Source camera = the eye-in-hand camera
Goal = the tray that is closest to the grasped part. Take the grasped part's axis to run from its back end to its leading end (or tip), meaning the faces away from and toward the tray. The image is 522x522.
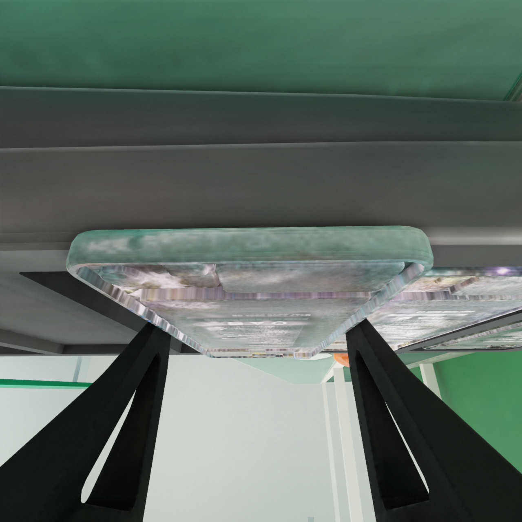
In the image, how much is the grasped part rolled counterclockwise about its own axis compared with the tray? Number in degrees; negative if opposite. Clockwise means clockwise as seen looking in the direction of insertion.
1
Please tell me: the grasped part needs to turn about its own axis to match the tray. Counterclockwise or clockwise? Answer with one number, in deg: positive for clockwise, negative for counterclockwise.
1
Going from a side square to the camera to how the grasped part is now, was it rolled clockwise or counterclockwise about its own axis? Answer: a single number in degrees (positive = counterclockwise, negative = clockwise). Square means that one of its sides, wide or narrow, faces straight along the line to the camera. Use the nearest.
1
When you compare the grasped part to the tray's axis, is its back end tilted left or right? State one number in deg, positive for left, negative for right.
1
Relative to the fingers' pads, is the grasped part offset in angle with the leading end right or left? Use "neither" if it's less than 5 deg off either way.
neither
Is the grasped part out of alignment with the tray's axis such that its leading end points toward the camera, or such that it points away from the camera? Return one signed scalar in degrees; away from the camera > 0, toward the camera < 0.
0
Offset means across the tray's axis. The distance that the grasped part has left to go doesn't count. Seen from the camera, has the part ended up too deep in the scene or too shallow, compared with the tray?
Too shallow
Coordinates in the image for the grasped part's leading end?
(258, 321)
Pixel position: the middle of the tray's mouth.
(216, 330)
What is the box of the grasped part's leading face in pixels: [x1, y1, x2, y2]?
[56, 222, 442, 347]
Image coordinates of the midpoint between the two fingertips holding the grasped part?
(257, 318)
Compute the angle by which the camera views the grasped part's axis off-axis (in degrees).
77 deg
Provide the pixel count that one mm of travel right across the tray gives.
1.8
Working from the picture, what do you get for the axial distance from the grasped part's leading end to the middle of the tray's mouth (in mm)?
2.1 mm
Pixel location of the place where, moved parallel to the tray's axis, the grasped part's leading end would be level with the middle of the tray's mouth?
(258, 316)
